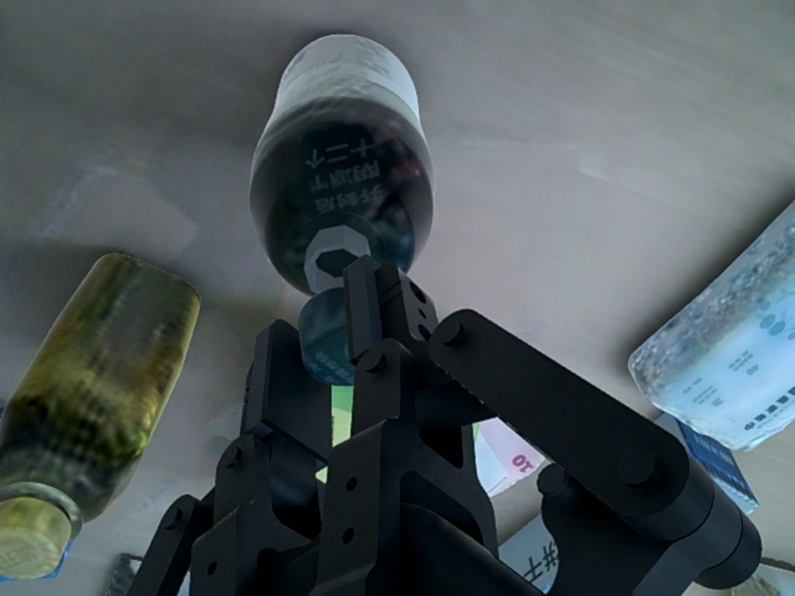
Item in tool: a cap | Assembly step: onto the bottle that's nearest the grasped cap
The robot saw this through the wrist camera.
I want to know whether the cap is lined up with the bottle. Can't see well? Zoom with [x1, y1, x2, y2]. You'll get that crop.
[250, 190, 460, 400]
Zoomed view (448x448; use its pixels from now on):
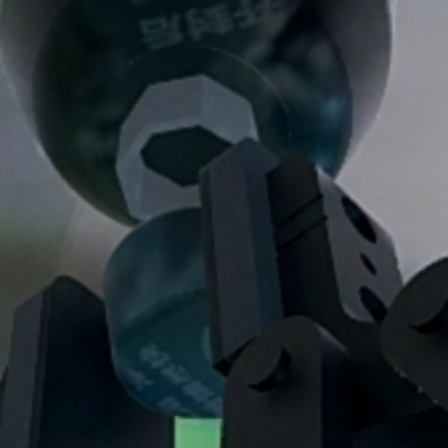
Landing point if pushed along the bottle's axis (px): (203, 198)
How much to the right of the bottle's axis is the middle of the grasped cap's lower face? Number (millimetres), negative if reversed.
2.1
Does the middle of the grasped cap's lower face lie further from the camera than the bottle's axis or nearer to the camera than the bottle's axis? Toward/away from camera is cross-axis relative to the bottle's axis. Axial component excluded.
Further
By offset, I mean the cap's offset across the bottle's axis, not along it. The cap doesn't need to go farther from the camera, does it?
No, it doesn't.
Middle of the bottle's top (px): (189, 179)
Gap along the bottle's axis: 18.5 mm
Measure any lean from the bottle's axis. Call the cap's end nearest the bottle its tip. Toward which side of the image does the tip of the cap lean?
Left
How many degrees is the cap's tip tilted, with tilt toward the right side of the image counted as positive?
-8°
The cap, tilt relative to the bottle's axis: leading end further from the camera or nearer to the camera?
Nearer
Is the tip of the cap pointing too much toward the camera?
Yes
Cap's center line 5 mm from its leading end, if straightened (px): (199, 296)
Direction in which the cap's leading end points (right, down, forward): [-0.17, -0.65, 0.74]
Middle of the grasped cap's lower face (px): (200, 274)
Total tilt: 12 degrees
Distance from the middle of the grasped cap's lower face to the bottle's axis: 3.6 mm
